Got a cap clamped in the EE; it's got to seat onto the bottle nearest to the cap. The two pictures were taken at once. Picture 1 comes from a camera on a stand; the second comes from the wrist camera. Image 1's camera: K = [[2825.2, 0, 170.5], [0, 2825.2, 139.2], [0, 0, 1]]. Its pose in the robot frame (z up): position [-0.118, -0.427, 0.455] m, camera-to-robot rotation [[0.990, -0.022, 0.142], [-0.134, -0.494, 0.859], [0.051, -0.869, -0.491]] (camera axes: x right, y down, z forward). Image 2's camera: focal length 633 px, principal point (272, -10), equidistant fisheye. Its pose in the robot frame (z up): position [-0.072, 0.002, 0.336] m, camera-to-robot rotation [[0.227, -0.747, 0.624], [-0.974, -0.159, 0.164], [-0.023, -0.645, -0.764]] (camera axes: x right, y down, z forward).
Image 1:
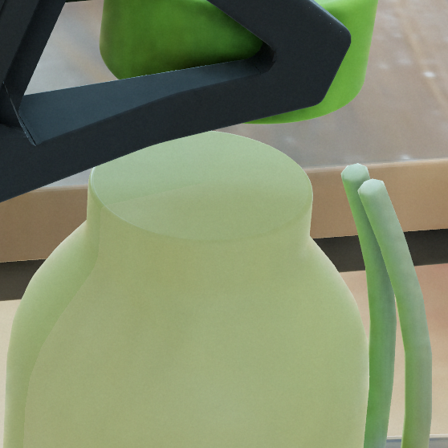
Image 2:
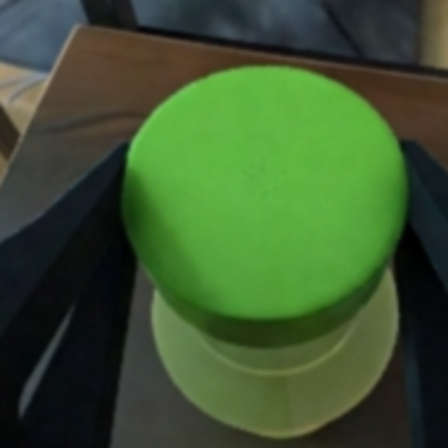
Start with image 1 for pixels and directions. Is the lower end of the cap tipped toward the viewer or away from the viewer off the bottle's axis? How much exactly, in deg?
toward, 1°
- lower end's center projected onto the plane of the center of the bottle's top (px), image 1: (223, 178)
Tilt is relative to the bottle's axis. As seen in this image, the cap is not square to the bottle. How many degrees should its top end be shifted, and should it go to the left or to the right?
4 degrees, to the left
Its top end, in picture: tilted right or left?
right
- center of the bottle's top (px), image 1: (200, 182)
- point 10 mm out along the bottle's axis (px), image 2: (271, 270)
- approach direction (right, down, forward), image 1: [-0.05, 0.87, 0.49]
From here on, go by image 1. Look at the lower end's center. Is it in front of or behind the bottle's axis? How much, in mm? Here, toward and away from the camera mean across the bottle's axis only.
behind, 2.3 mm
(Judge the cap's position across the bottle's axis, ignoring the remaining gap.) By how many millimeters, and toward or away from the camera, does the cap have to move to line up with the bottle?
2.3 mm toward the camera.
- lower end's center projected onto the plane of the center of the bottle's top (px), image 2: (270, 262)
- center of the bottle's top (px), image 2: (272, 281)
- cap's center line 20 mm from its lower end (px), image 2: (263, 183)
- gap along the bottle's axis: 24.2 mm
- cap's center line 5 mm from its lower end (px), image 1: (235, 37)
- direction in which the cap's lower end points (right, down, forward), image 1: [-0.12, 0.87, 0.47]
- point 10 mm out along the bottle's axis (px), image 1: (204, 135)
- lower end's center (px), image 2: (266, 229)
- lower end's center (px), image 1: (231, 61)
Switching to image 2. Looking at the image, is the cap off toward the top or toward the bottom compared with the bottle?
It's off toward the top of the image.
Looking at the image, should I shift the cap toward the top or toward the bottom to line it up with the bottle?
Shift it toward the bottom of the image.
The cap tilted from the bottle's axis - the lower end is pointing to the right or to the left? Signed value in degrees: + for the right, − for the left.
0
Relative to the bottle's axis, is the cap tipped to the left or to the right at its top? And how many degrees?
0°
